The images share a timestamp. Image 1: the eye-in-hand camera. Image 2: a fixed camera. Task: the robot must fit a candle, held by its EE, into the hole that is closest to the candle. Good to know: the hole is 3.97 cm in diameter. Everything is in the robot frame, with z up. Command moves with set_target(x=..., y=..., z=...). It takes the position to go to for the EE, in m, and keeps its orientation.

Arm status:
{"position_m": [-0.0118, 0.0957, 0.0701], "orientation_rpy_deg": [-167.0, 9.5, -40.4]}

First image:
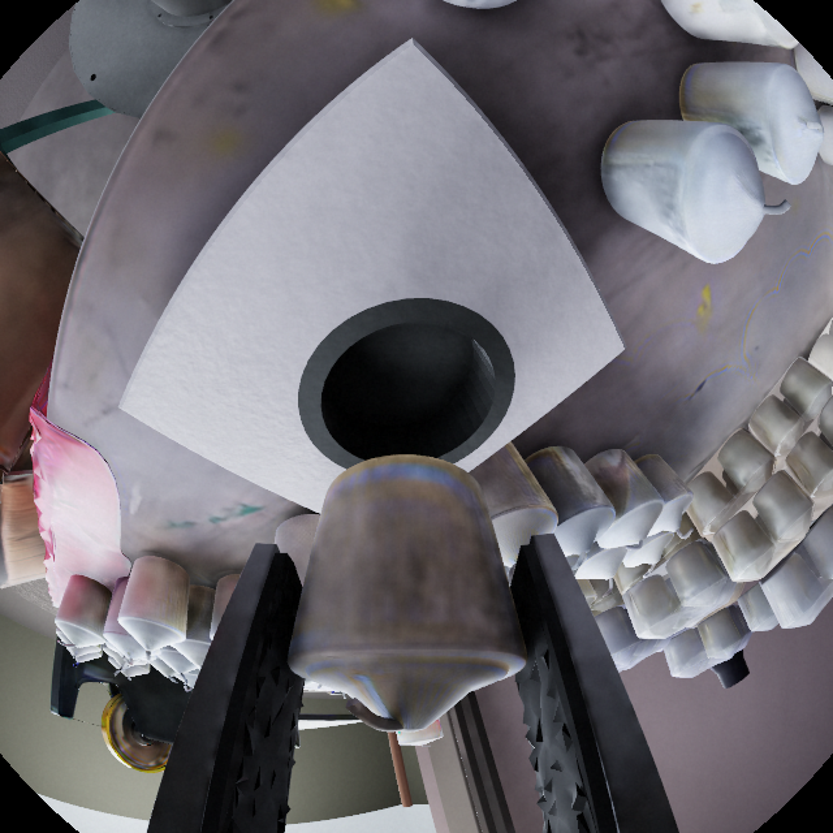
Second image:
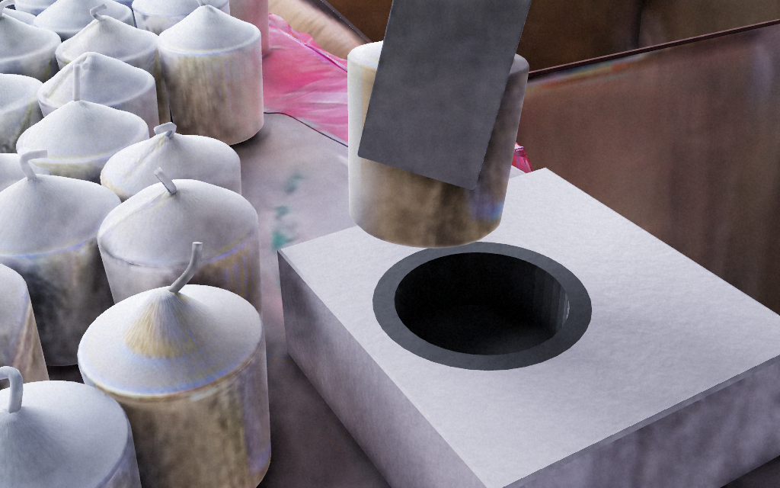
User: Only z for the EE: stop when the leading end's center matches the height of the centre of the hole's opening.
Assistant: set_target(x=-0.0118, y=0.0957, z=0.0536)
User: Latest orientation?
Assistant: [-167.0, 9.5, -40.4]
